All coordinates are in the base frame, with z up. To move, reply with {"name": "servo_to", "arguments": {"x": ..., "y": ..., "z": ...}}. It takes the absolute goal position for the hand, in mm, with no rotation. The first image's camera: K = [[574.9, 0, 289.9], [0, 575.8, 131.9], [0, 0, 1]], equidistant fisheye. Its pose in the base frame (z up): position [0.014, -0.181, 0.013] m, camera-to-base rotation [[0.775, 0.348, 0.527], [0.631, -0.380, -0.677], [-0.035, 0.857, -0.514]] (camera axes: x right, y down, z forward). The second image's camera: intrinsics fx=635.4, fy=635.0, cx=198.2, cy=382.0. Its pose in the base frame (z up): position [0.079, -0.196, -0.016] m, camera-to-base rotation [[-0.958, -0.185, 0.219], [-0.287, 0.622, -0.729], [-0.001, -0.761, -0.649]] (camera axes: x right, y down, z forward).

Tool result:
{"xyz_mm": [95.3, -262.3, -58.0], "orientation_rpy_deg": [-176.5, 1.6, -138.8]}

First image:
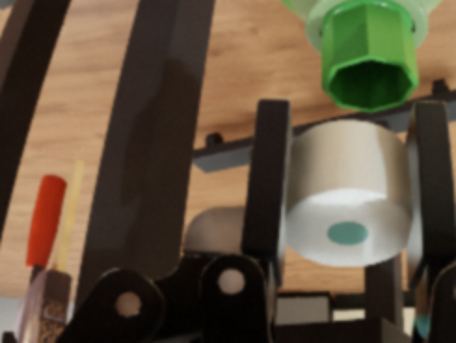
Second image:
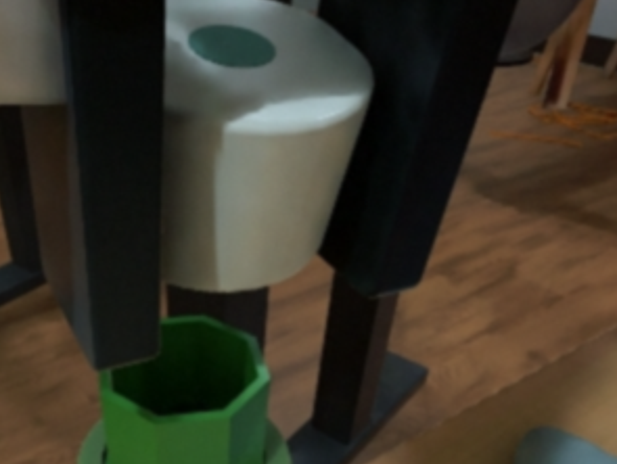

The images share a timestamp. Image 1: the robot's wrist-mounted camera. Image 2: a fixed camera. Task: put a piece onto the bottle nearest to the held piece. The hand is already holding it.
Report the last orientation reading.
[-176.5, 1.6, -138.8]

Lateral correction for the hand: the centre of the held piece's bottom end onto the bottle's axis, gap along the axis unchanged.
{"name": "servo_to", "arguments": {"x": 96.7, "y": -255.2, "z": -58.0}}
